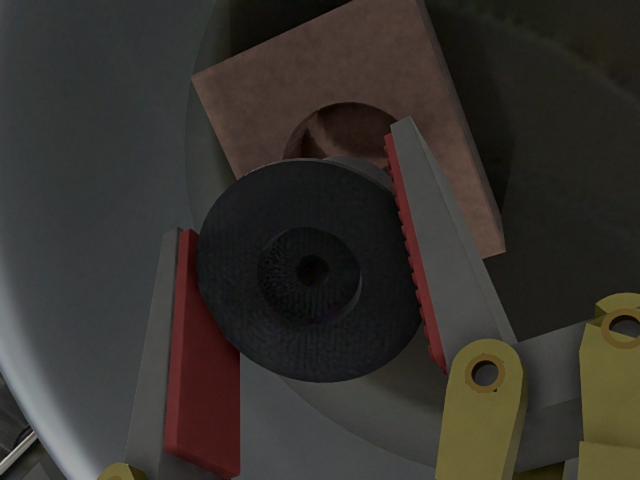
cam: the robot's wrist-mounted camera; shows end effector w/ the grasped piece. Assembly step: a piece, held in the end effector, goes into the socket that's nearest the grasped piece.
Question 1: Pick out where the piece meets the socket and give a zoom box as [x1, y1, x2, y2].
[190, 60, 520, 390]
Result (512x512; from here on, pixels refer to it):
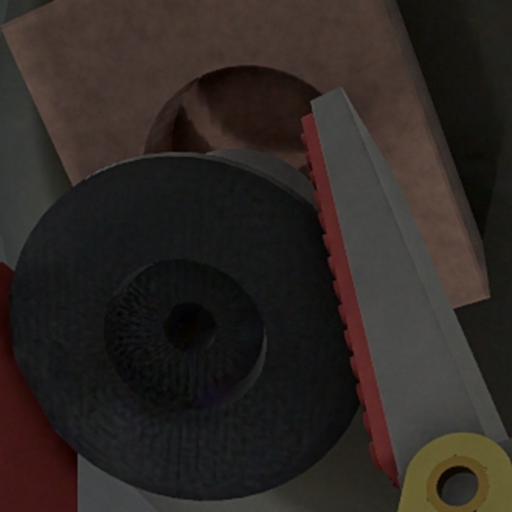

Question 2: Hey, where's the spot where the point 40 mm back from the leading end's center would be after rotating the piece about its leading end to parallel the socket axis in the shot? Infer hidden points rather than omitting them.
[189, 326]

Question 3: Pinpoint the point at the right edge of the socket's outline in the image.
[360, 183]

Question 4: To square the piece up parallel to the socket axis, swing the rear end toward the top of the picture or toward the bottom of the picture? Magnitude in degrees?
0°

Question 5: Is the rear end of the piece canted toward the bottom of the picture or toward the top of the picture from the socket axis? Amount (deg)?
0°

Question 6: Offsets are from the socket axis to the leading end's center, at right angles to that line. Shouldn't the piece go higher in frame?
Yes

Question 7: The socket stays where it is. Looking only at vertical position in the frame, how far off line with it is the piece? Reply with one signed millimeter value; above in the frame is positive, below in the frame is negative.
-10 mm

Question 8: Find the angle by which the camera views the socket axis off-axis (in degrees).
17°

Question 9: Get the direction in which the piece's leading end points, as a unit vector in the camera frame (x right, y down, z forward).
[0.21, -0.33, 0.92]

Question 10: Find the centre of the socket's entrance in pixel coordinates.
[248, 177]

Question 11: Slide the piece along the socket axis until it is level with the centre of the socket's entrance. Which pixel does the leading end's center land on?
[250, 225]

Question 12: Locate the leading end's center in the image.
[238, 245]
